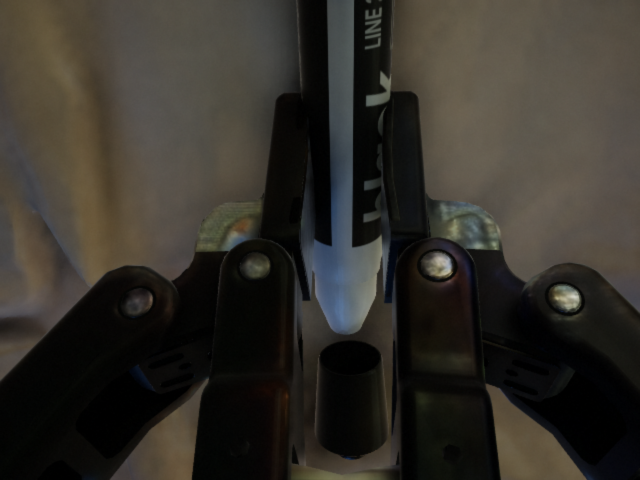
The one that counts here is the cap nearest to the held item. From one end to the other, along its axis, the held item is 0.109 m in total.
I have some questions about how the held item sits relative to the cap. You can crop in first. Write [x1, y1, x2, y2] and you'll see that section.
[180, 80, 510, 410]
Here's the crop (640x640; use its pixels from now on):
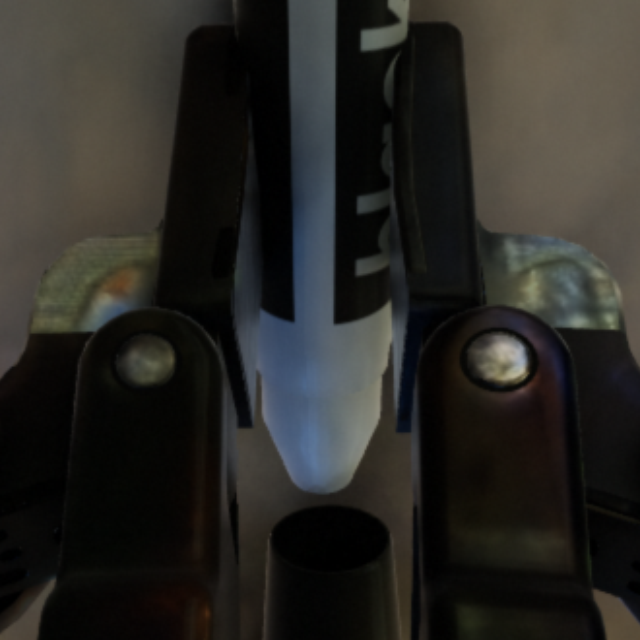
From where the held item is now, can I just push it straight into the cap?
Not yet. Tilt the held item's back end 10 degrees further from the camera, pivoting on its leading end. Move the held item 1 mm to the right and 3 mm nearer to the camera. Then slide it straight in.
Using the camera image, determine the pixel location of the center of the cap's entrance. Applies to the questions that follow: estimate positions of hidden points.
(330, 537)
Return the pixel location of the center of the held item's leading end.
(321, 472)
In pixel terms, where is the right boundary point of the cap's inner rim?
(388, 537)
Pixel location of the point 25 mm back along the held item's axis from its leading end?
(321, 309)
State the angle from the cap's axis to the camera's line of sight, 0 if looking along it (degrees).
56
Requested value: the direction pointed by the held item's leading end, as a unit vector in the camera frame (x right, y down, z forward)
[0.02, 0.83, 0.56]
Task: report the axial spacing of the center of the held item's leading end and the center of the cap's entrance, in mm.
8
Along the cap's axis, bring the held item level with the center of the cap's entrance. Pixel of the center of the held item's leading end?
(322, 525)
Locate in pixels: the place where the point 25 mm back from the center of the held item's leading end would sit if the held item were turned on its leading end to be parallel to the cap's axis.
(317, 290)
